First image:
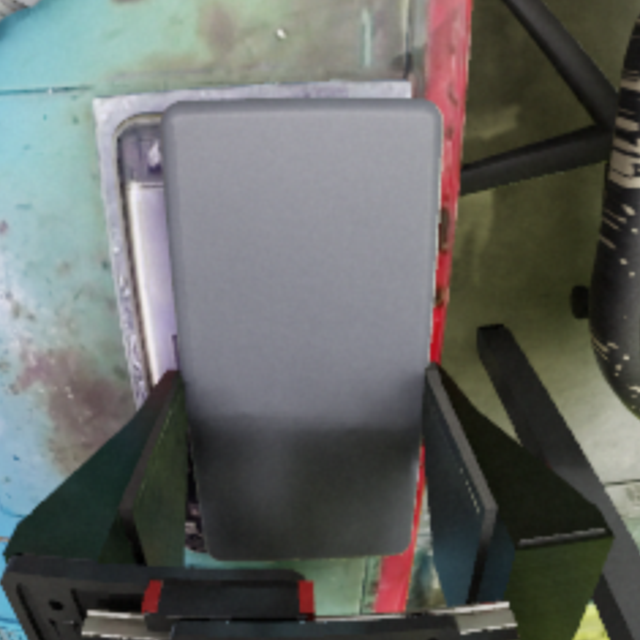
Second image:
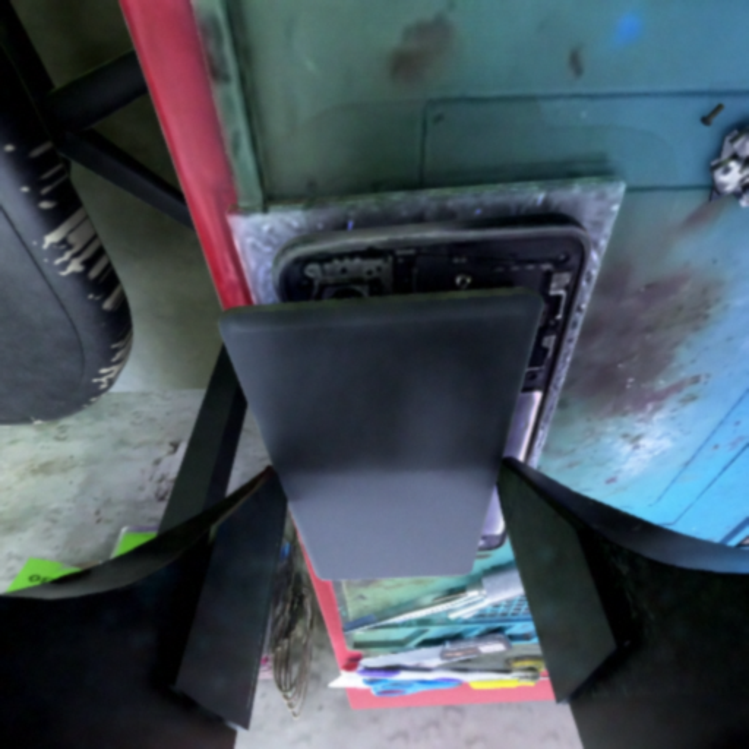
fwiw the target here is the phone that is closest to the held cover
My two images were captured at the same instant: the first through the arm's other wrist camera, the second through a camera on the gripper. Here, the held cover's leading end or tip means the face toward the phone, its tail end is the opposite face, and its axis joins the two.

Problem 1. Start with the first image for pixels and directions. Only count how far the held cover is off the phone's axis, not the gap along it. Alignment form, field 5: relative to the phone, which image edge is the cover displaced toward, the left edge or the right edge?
Right edge
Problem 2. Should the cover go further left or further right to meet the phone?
left
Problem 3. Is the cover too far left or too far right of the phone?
right
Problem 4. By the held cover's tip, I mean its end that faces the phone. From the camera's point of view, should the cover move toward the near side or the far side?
Toward the near side.
